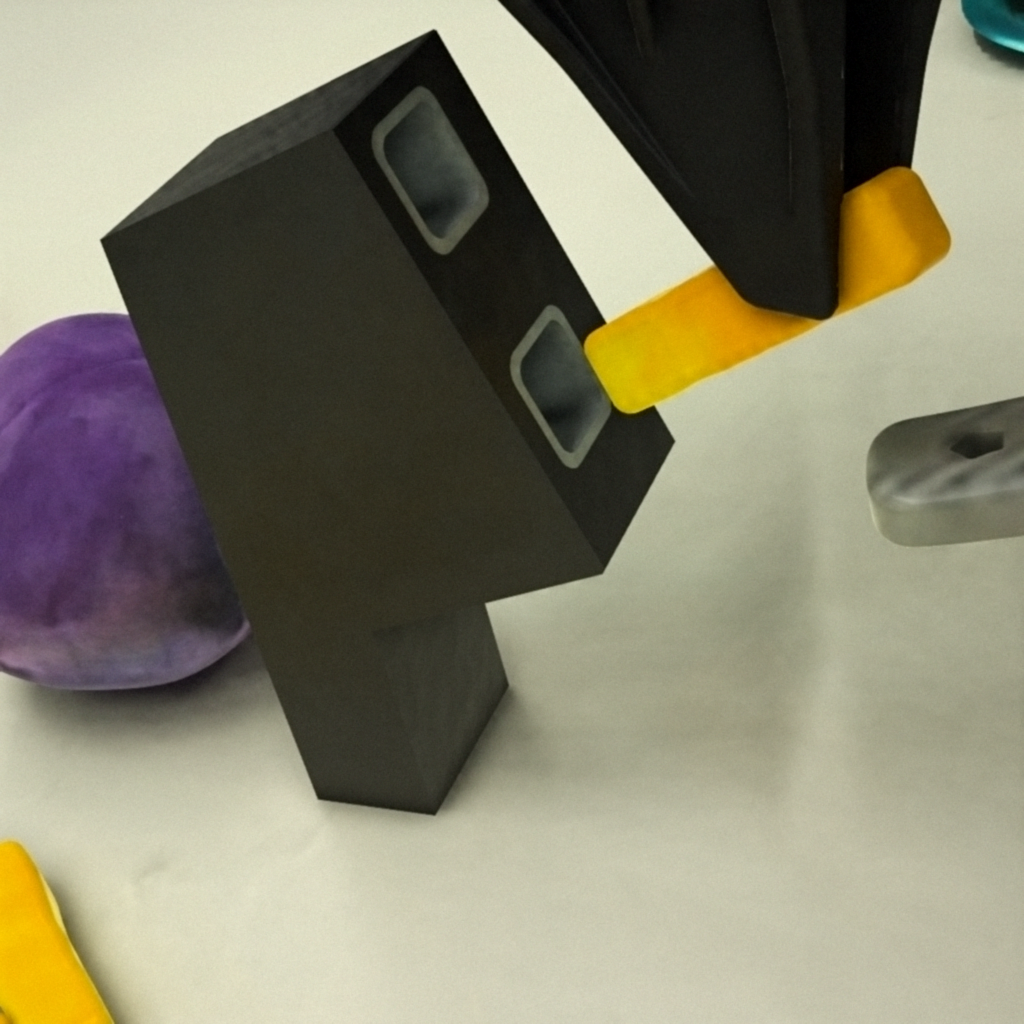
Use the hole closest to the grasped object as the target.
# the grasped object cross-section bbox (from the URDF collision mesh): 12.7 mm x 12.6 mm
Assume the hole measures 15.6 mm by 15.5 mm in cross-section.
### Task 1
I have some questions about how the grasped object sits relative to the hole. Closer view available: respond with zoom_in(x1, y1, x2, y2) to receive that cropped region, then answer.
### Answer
zoom_in(490, 150, 900, 560)
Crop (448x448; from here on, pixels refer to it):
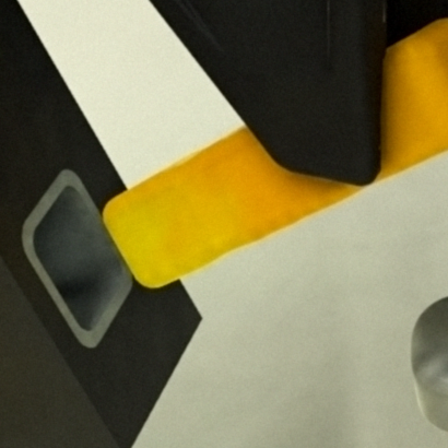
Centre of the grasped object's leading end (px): [136, 239]
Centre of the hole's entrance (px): [78, 258]
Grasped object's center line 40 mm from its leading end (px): [376, 116]
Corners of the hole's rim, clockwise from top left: [70, 178], [127, 274], [87, 339], [26, 240]
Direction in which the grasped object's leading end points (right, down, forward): [-0.62, 0.28, 0.73]
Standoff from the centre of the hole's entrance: 9.4 mm
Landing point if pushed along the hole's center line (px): [77, 259]
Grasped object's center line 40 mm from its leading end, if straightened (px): [423, 145]
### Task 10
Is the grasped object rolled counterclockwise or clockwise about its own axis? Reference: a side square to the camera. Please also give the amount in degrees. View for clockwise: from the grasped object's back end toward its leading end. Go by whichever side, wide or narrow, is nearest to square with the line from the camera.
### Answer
Counterclockwise, 3°
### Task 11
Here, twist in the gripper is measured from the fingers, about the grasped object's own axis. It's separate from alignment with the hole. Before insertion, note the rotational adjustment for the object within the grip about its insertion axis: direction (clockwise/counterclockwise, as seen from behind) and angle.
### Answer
Clockwise, 5°
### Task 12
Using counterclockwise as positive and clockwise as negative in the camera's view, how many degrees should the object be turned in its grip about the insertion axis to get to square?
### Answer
-5°
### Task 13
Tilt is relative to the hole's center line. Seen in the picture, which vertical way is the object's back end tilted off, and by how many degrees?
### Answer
Up, 7°
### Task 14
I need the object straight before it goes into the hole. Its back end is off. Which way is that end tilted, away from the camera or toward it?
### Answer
Toward the camera.
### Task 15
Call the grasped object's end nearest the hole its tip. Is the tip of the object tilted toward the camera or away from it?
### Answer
away
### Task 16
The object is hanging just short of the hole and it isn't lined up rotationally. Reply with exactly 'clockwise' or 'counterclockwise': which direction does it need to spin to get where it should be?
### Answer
counterclockwise
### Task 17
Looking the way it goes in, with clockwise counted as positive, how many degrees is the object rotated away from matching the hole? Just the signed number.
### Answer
+15
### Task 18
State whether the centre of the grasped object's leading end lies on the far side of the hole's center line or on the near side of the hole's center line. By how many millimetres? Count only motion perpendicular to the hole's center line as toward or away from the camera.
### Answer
Near side, 0.5 mm
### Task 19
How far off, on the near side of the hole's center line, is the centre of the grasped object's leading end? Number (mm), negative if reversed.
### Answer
0.5
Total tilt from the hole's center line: 13°
